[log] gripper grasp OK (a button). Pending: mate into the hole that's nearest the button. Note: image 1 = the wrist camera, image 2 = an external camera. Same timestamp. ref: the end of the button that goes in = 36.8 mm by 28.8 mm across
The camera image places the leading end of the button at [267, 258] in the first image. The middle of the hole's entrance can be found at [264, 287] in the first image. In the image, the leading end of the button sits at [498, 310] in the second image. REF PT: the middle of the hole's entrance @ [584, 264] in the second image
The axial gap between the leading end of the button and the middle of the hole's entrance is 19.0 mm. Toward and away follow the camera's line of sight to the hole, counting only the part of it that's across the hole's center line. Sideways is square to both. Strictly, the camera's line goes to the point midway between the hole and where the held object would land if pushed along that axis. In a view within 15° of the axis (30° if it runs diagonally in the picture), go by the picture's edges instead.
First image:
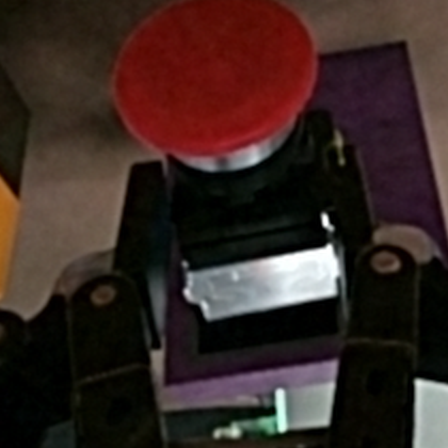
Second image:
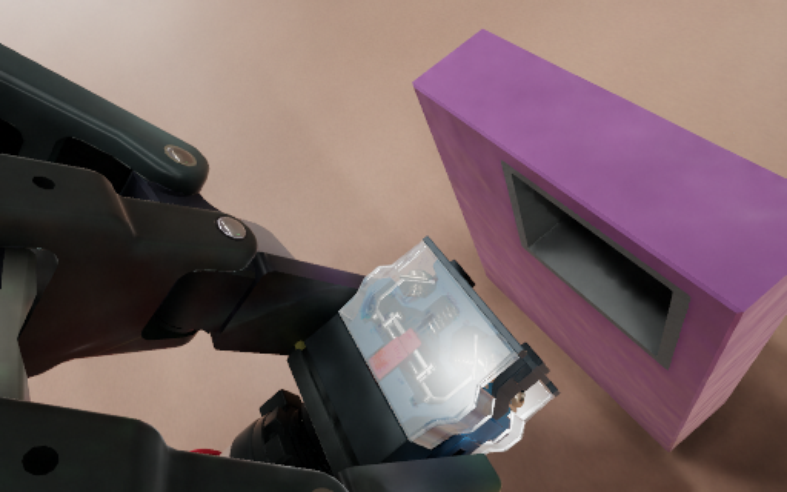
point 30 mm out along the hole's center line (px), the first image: [241, 248]
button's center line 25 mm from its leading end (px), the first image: [253, 206]
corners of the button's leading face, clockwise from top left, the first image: [202, 220], [320, 198], [338, 299], [208, 324]
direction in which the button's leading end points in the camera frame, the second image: [0.76, -0.64, -0.06]
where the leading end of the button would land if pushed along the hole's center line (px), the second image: [567, 253]
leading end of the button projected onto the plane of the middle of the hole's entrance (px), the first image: [280, 282]

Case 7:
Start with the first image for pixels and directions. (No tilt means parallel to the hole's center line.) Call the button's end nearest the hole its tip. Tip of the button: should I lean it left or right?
Right.

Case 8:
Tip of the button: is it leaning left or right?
Left.

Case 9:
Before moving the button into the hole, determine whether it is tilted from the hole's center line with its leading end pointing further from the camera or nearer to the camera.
nearer

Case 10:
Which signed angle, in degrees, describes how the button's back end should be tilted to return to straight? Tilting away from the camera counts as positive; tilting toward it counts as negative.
-6°

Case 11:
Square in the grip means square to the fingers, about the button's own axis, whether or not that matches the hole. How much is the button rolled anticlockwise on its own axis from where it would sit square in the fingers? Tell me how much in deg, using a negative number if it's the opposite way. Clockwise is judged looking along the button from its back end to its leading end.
3

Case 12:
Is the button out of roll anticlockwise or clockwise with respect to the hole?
anticlockwise

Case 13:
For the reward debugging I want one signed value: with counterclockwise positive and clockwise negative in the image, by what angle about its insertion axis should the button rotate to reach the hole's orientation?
-3°
